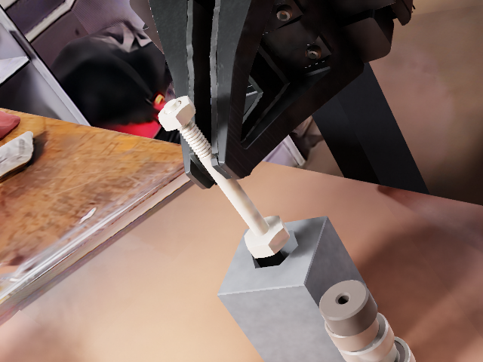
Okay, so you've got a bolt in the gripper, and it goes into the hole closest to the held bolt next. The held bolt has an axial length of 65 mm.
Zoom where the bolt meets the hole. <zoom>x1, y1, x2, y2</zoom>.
<zoom>130, 82, 410, 362</zoom>
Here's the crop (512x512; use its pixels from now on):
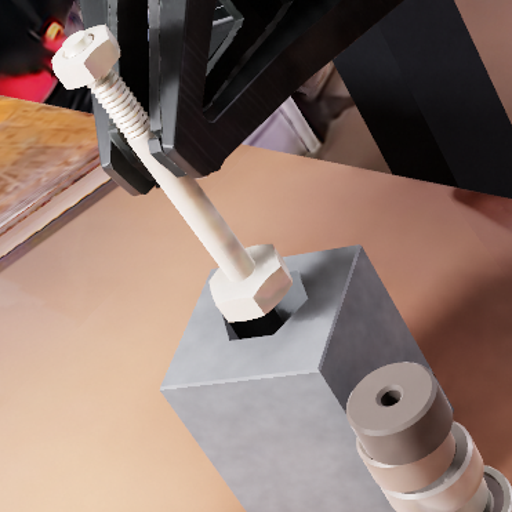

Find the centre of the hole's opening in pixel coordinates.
(263,305)

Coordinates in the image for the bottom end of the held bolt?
(258,293)

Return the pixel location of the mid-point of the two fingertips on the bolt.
(154,167)

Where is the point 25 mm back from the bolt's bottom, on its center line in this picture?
(193,203)

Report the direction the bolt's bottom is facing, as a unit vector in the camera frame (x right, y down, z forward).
[0.51, 0.72, 0.48]

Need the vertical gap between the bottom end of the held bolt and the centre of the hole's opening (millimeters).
8.4

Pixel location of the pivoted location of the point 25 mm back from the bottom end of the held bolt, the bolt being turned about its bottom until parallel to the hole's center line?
(199,200)

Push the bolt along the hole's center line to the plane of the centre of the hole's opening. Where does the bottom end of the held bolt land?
(277,322)

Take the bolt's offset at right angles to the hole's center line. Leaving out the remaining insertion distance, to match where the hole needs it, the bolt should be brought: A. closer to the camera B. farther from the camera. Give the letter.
B

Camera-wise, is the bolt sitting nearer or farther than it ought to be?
nearer

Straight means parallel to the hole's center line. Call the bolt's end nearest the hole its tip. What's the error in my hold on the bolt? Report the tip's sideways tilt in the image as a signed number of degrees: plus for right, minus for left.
3°
